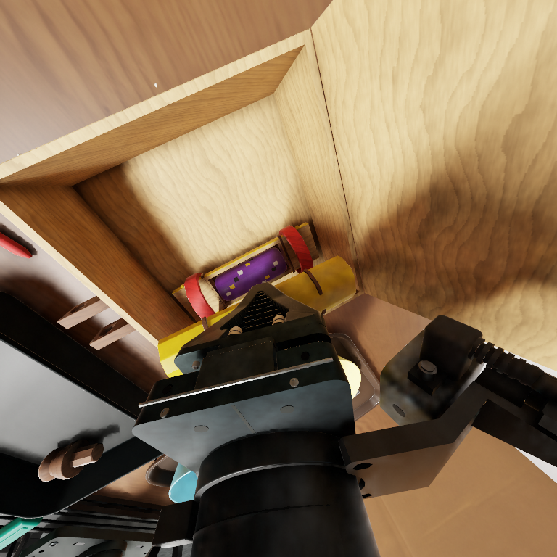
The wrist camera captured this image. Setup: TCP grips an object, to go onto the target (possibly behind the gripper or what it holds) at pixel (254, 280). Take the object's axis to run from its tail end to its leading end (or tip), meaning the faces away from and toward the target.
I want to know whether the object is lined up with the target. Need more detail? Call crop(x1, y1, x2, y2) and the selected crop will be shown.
crop(150, 220, 430, 500)
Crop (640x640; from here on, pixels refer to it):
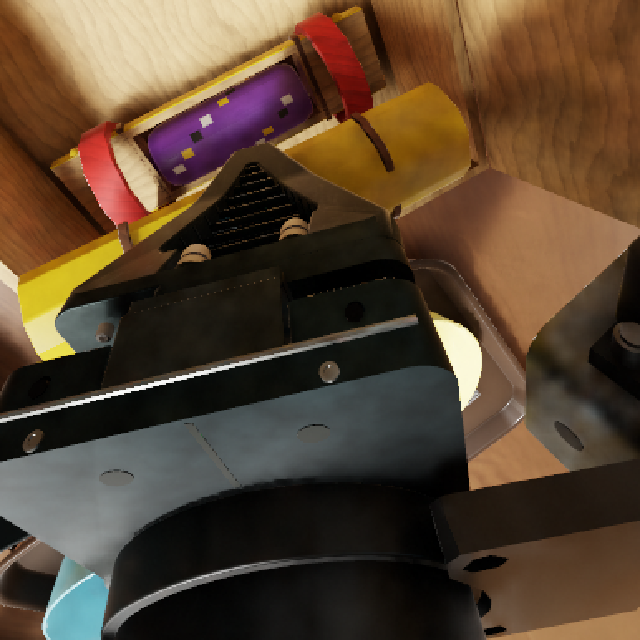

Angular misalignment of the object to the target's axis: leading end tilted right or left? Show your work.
Leading end at (264, 213)
10 mm back along its center line: (274, 229)
If it were straight, that would be at (271, 230)
The difference has a component of 3.0 px right
At about 2.95 px/mm, that's 3.0 / 2.95 = 1.0 mm
Its tail end leans asin(1.0 / 10) = 6° that way, so its leading end points left
=> left

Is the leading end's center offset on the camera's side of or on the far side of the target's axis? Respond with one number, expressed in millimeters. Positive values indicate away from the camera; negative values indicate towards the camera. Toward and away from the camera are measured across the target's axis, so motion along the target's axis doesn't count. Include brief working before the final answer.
Leading end at (264, 213), target at (238, 137)
Gap along the axis ≈ 40.1 mm
Pushed straight on, it lands at (243, 161)
Its miss has a component of 23.6 px away from the camera
Scale that way ≈ 2.02 px/mm
Offset = 23.6 / 2.02 = 11.7 mm
=> 11.7

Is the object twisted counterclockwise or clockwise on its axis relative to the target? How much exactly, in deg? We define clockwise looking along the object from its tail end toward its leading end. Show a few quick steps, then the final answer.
Across its leading end, its midline runs from (56, 317) to (434, 127)
Matched to the target, that would run from (72, 333) to (430, 109)
So it's rolled about 7° clockwise
=> clockwise, 7°
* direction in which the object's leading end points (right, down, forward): [-0.39, -0.40, 0.83]
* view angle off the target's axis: 27°
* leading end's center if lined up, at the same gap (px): (258, 186)
